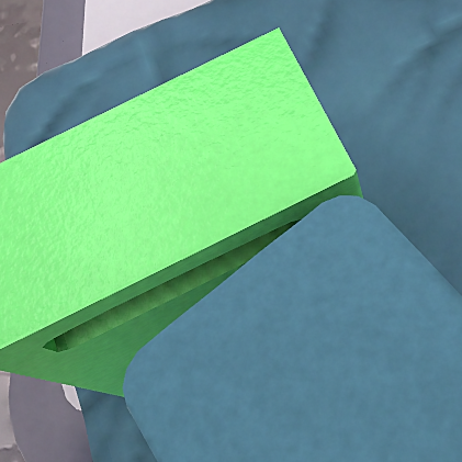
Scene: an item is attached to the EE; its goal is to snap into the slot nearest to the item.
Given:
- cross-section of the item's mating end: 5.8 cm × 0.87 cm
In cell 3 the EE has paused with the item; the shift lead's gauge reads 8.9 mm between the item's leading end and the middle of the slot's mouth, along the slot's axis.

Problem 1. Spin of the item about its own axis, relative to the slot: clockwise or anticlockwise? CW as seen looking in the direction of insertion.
Anticlockwise
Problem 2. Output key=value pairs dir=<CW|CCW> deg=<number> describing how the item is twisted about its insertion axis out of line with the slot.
dir=CCW deg=3
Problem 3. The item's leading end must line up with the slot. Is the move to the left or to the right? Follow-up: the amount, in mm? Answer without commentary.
Left, 11.2 mm
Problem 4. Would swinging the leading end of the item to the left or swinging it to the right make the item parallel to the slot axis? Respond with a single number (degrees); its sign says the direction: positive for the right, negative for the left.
11
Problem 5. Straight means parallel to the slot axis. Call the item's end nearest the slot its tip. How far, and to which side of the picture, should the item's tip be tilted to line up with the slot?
11° to the right
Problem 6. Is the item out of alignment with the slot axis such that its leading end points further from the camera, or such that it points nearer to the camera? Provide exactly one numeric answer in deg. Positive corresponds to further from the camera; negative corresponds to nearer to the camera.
10
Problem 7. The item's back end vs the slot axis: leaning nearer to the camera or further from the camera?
Nearer
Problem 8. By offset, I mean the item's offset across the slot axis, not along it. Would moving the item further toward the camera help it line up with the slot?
No
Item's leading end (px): (237, 281)
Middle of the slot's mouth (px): (177, 286)
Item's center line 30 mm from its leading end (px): (329, 406)
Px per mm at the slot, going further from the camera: 1.8
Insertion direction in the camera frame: [-0.42, -0.83, 0.36]
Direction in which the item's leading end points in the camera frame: [-0.58, -0.66, 0.47]
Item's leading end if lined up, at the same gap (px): (192, 323)
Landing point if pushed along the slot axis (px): (221, 242)
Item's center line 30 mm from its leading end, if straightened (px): (301, 430)
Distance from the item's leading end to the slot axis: 17.1 mm
